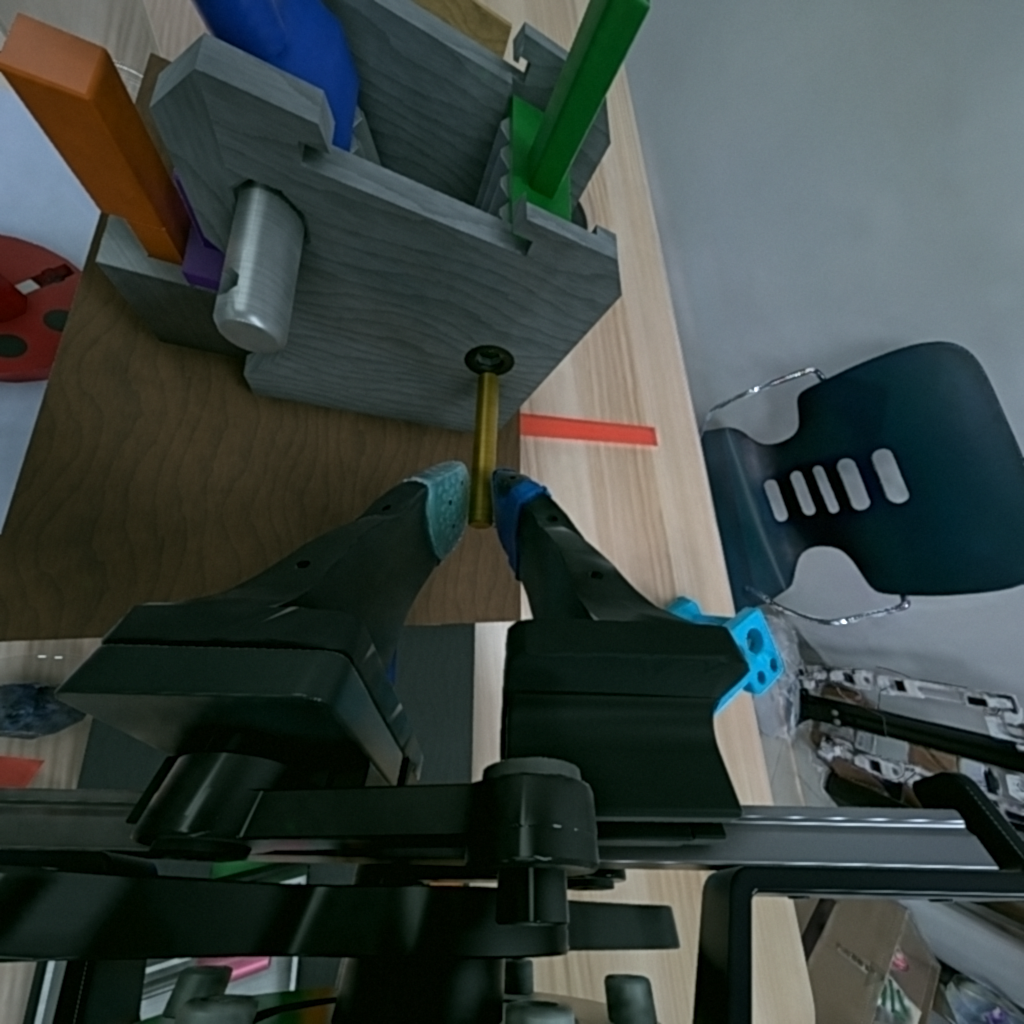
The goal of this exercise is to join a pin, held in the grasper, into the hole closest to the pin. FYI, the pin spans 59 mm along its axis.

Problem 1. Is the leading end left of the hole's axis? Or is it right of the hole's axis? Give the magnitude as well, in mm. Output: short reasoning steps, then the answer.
Leading end at [488, 379], hole at [489, 361]
Gap along the axis ≈ 1.1 mm
Pushed straight in, it lands at [488, 376]
Its miss has a component of 0.4 px left
Scale that way ≈ 2.72 px/mm
Offset = 0.4 / 2.72 = 0.1 mm
Answer: Left, 0.1 mm
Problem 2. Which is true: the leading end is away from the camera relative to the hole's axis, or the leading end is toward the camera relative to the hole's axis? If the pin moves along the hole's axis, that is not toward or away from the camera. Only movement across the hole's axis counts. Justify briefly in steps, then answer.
Leading end at [488, 379], hole at [489, 361]
Gap along the axis ≈ 1.1 mm
Pushed straight in, it lands at [488, 376]
Its miss has a component of 15.3 px away from the camera
Scale that way ≈ 1.64 px/mm
Offset = 15.3 / 1.64 = 9.3 mm
Answer: Away
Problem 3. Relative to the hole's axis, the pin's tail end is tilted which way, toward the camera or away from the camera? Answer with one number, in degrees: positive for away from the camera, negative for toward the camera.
-10
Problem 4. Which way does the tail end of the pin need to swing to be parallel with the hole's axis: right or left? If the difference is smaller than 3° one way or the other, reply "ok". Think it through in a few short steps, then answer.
Leading end at [488, 379]
50 mm back along its center line: [481, 498]
If it were straight, that would be at [483, 506]
The difference has a component of 1.9 px left
At about 2.95 px/mm, that's 1.9 / 2.95 = 0.6 mm
Its tail end leans asin(0.6 / 50) = 1° that way, so its leading end points right
Answer: ok
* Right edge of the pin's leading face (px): [499, 380]
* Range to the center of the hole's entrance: 13.6 cm
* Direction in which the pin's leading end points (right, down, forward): [0.02, -0.93, 0.37]
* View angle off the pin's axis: 47°
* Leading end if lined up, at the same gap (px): [489, 364]
